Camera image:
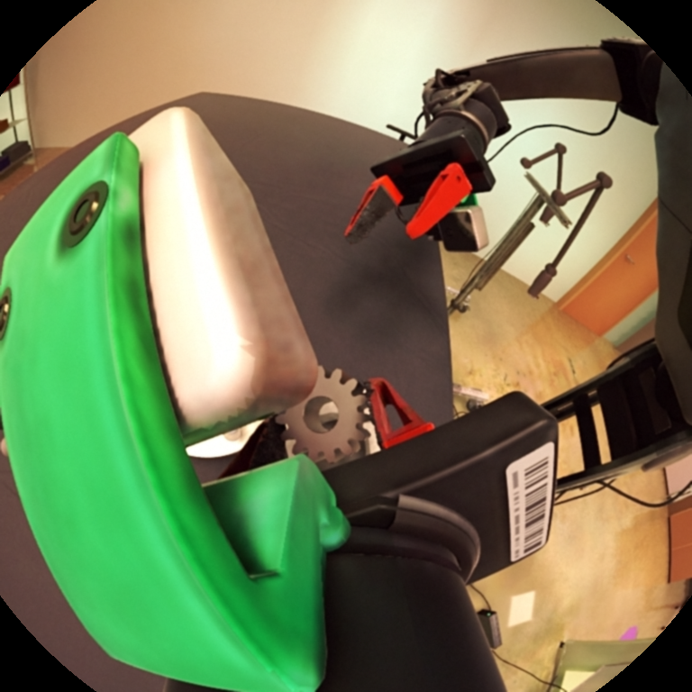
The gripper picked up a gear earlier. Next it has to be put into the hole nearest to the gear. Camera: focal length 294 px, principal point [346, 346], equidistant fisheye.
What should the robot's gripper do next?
Tilt the gear's back end 6° up in the image, pivoting on its leading end. Shift the gear 11.9 mm left and 15.9 mm down in the image. Then guide it straight in.
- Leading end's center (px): [333, 416]
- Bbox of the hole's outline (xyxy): [299, 417, 365, 483]
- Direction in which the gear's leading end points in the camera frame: [0.18, 0.26, 0.95]

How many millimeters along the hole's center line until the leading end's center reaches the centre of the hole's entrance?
Can't tell exactly when looking along the axis: roughly 28 to 48 mm. A side view would help.
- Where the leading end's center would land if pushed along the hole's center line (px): [350, 425]
